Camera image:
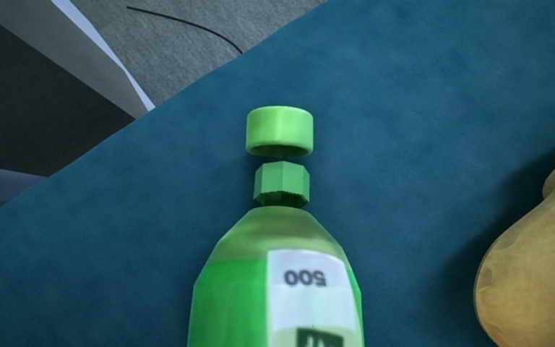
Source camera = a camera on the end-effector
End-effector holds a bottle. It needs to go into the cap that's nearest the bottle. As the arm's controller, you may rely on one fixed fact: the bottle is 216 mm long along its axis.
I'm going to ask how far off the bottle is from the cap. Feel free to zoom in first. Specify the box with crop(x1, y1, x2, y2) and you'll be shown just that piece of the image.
crop(140, 90, 380, 330)
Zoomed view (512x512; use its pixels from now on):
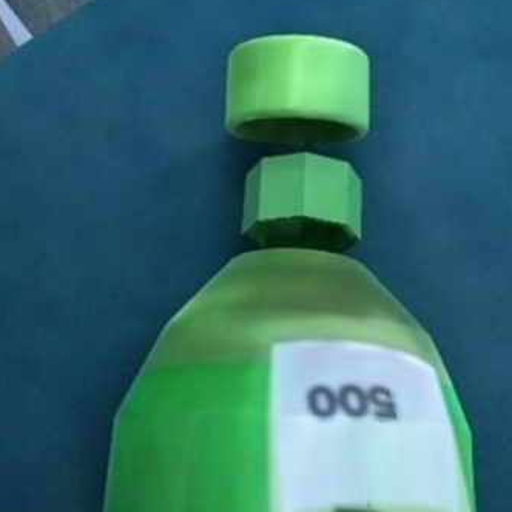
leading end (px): (303, 177)
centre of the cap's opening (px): (296, 131)
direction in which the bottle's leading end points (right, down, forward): [0.05, -0.91, 0.42]
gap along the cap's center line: 9 mm
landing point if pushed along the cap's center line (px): (305, 139)

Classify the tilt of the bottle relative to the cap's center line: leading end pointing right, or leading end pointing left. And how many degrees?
1° right

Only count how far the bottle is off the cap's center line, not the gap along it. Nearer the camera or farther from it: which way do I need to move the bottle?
Nearer the camera.

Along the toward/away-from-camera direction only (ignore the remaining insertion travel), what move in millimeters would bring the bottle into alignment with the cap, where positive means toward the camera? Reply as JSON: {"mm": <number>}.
{"mm": 9}

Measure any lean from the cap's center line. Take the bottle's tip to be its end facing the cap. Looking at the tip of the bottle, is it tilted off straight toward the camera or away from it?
Away

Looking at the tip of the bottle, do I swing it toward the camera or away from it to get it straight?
Toward
